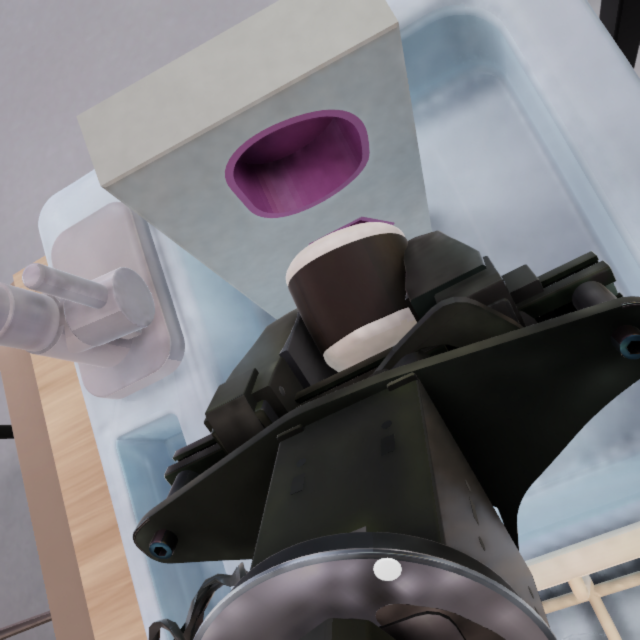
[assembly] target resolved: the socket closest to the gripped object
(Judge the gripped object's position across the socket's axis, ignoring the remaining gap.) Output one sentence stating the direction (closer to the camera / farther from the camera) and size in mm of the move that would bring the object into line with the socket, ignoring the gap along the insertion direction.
Move it 2 mm farther from the camera.
